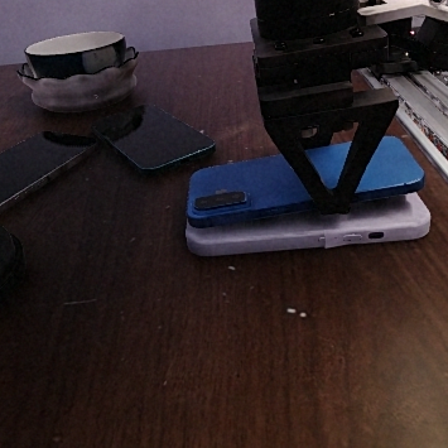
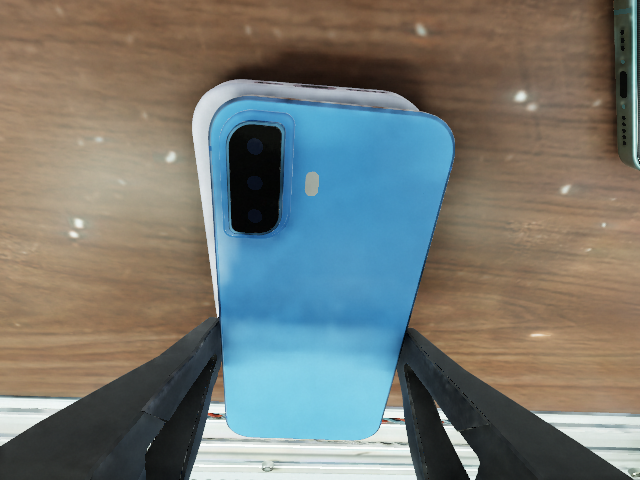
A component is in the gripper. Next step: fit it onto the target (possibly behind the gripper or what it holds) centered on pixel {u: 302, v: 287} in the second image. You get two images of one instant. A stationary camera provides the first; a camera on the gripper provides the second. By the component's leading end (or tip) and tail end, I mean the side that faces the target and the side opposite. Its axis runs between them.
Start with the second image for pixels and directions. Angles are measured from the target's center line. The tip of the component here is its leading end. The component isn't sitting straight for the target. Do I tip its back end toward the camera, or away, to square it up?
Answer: Away
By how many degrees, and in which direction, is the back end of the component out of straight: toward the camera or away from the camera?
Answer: 6.1°, toward the camera
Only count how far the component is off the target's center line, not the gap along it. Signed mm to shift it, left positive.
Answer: 5.2 mm
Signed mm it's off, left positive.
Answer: -5.2 mm
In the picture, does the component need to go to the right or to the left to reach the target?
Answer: It needs to go to the left.
